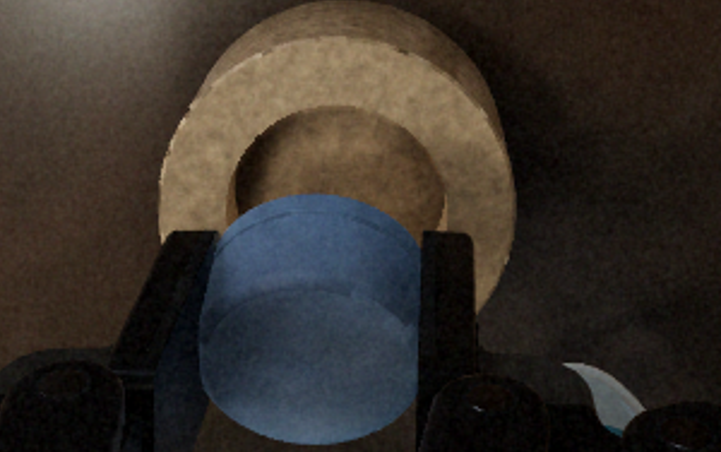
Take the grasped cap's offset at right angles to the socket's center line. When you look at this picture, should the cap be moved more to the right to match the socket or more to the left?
right
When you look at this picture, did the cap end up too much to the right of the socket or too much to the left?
left
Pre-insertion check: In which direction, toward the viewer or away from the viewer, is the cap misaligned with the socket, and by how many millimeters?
Toward the viewer, 1.9 mm
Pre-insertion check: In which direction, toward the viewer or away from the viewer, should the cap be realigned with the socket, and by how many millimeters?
Away from the viewer, 1.9 mm
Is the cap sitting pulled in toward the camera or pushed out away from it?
Pulled in toward the camera, 1.9 mm.
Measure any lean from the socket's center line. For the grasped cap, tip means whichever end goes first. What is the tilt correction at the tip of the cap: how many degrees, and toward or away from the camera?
17° away from the camera
